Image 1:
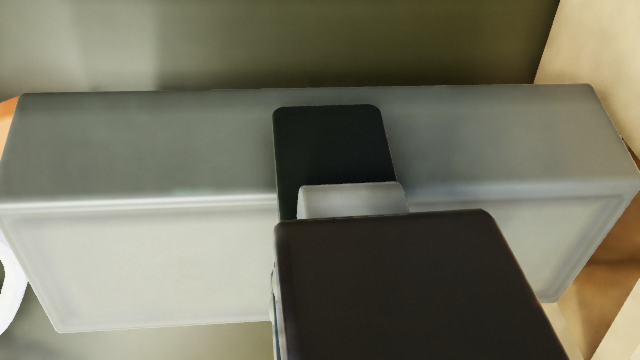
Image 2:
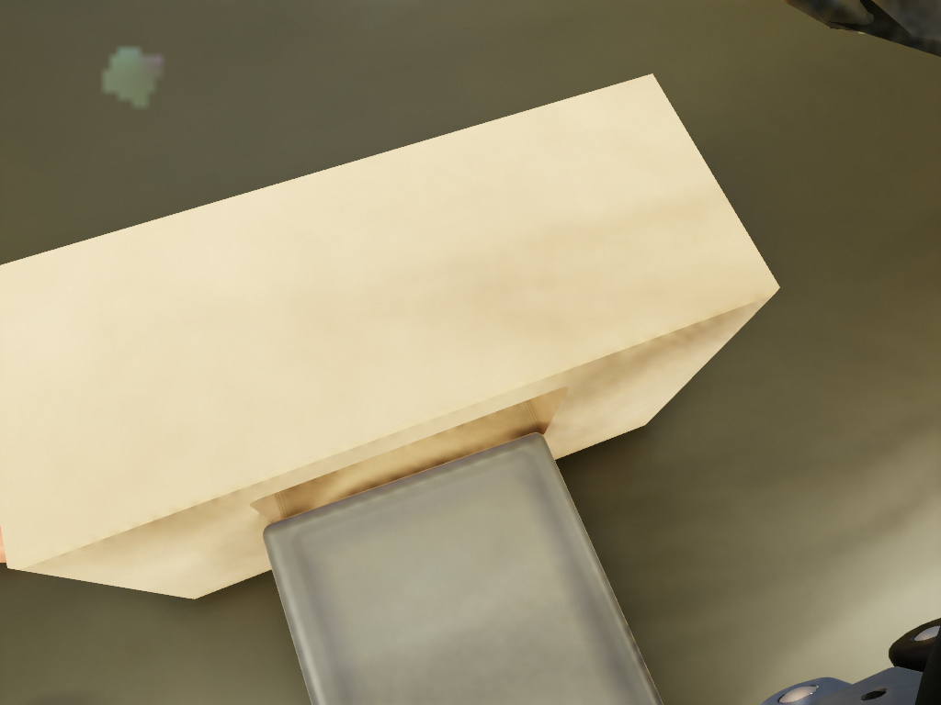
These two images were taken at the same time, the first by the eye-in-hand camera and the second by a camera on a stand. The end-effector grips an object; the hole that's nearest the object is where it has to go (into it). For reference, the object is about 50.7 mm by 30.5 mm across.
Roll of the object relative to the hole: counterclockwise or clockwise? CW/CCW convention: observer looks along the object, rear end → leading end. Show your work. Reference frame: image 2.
Across its leading end, its midline runs from [264, 542] to [521, 451]
Matched to the hole, that would run from [267, 545] to [525, 446]
So it's rolled about 9° clockwise
So: clockwise

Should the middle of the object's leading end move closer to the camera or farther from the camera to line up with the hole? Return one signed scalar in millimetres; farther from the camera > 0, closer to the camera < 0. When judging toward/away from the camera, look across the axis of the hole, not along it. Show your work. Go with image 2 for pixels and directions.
Image 2: leading end at [400, 494], hole at [417, 464]
Image 1: leading end at [575, 199], hole at [594, 243]
Let g be the gap along the axis, d the offset away from image 2's camera, and s the offset to the right in image 2
s ≈ -4.7 mm
In image 2 it looks 3.9 mm out along the axis: 0.98 g + 0.21 d = 3.9
In image 1 it looks -10.9 mm across the axis (down is positive): -0.72 d + 0.69 s = -10.9
Solving: g = 1.7 mm, d = 10.6 mm
So: -10.6

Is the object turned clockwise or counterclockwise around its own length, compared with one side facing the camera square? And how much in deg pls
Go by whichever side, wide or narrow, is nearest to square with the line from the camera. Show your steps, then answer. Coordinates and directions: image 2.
Across its leading end, its midline runs from [264, 542] to [521, 451]
Square to the camera, that would run from [268, 545] to [525, 445]
So it's rolled about 10° clockwise
So: clockwise, 10°

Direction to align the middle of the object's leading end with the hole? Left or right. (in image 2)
right

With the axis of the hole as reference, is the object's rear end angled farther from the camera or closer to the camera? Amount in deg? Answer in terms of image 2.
0°
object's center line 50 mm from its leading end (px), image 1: [374, 207]
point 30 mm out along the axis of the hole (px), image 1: [473, 249]
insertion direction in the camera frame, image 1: [0.99, -0.03, 0.12]
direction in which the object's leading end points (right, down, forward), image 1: [0.99, -0.03, 0.12]
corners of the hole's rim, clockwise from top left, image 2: [246, 503], [571, 383], [543, 436], [287, 533]
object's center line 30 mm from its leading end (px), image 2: [459, 656]
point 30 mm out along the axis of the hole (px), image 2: [482, 636]
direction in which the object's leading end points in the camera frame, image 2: [-0.37, -0.87, 0.32]
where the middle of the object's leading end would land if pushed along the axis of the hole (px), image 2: [397, 485]
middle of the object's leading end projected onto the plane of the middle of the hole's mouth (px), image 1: [581, 199]

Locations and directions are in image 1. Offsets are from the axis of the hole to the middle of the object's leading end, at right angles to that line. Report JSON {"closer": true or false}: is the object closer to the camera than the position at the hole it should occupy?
{"closer": false}

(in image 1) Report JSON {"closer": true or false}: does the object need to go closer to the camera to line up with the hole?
{"closer": true}
